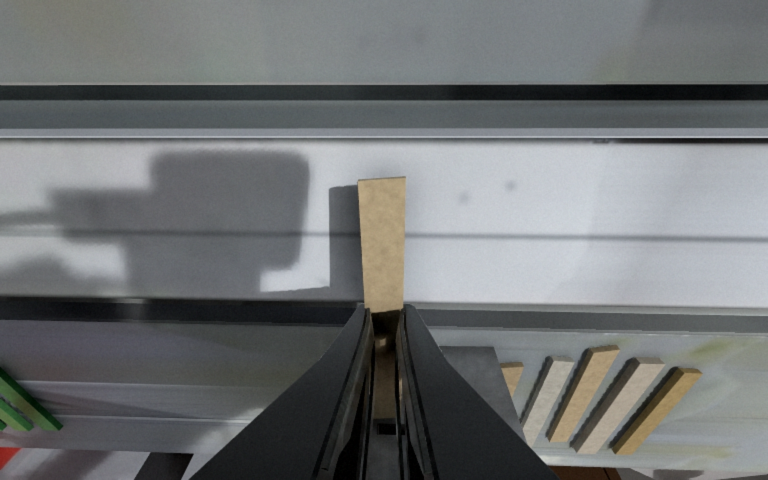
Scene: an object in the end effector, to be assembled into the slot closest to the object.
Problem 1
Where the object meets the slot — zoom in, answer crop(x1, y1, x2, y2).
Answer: crop(310, 320, 460, 470)
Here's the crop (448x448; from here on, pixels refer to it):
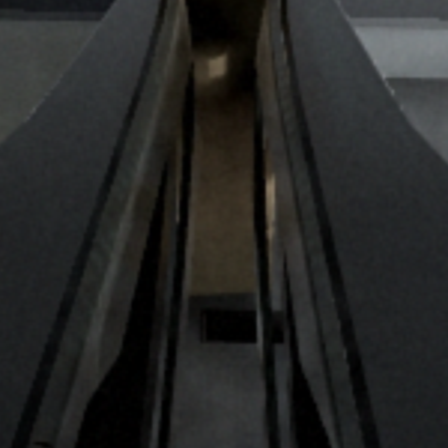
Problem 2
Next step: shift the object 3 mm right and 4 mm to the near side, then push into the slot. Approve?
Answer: Not yet. Swing the object's rear end 10 degrees to the near side, pivoting on its leading end. Then make that move, and push it straight in.
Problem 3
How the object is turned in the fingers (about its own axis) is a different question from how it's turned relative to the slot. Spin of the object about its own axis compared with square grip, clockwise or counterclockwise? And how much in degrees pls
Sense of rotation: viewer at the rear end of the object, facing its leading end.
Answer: 1 degree clockwise
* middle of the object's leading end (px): [226, 285]
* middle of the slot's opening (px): [253, 326]
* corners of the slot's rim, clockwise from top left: [204, 309], [302, 311], [303, 343], [203, 341]
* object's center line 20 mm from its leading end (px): [223, 167]
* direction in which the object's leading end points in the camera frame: [0.02, 0.93, 0.36]
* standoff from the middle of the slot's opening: 3 mm
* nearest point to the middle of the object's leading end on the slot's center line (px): [253, 315]
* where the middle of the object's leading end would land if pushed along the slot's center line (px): [227, 296]
